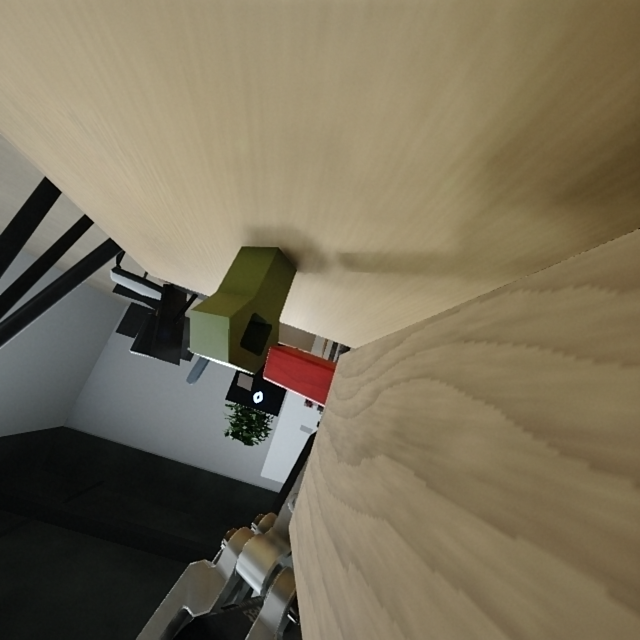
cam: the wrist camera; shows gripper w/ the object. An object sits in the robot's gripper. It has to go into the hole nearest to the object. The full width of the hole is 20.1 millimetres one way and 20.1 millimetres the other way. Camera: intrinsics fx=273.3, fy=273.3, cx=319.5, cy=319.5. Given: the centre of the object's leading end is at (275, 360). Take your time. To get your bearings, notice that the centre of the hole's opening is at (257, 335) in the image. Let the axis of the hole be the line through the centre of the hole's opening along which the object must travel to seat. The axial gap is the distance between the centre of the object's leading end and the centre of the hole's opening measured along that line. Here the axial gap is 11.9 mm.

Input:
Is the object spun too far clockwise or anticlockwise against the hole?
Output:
anticlockwise
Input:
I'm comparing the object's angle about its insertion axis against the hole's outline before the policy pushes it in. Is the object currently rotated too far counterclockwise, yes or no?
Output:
Yes.
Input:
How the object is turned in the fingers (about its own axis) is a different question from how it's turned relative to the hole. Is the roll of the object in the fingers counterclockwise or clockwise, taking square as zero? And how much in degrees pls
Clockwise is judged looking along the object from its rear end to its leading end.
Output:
Counterclockwise, 32°
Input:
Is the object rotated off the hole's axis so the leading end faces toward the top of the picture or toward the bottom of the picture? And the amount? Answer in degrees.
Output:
Up, 5°
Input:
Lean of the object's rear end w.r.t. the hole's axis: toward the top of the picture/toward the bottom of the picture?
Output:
Down
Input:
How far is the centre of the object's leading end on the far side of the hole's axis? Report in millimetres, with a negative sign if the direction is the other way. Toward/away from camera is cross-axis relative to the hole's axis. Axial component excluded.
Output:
6.8
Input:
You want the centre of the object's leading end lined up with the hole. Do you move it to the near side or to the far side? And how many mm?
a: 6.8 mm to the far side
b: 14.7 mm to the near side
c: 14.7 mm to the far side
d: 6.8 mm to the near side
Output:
d
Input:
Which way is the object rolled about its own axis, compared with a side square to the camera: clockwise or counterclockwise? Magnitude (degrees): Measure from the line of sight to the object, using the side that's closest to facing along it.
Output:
Counterclockwise, 16°
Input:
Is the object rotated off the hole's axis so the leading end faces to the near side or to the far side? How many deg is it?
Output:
Far side, 2°
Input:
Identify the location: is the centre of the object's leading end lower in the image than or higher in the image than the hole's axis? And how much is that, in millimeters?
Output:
Lower, 11.4 mm
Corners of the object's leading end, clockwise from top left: (268, 344), (289, 345), (281, 375), (260, 377)
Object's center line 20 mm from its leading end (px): (304, 372)
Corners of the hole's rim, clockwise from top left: (253, 311), (273, 325), (260, 357), (238, 345)
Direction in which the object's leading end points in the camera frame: [-0.83, -0.23, 0.51]
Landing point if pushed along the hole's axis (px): (259, 356)
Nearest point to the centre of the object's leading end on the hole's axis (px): (273, 338)
